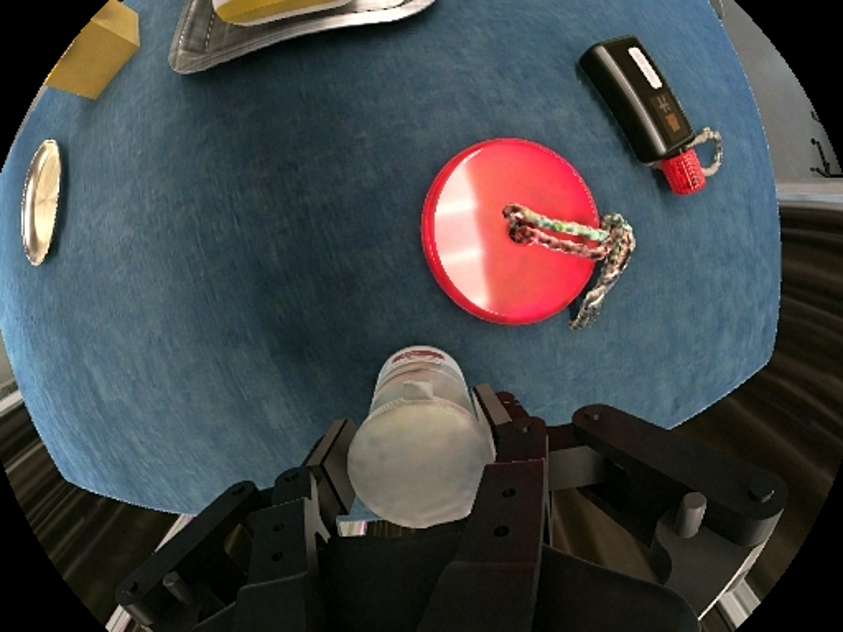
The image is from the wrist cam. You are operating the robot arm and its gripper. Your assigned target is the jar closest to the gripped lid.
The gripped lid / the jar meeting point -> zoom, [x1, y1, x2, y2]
[330, 310, 560, 540]
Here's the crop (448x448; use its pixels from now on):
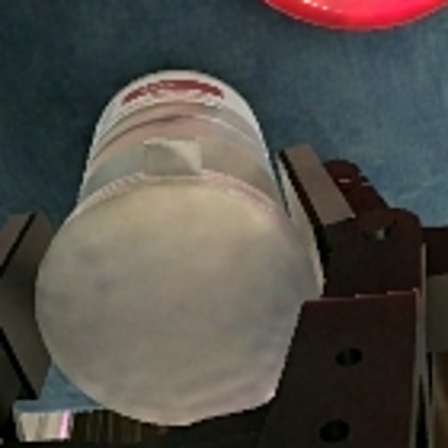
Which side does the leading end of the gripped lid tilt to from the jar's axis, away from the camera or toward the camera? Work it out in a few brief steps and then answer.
If it were straight, the gripped lid would be seen about 41° from end-on
It's seen about 27° from end-on
Its tail end leans 41 - 27 = 14° toward the camera, so its leading end points away from the camera
Final answer: away
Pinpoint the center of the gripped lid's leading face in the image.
[179, 293]
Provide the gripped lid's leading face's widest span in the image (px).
266
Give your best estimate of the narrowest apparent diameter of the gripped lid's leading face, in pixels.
230
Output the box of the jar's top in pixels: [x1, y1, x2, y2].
[74, 134, 285, 306]
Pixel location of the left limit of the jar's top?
[74, 229]
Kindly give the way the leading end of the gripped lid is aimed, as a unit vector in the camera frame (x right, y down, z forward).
[0.04, 0.00, 1.00]
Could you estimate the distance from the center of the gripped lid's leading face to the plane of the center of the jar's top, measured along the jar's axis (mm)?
23.9
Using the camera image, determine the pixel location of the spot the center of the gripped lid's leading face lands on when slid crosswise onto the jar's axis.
[182, 296]
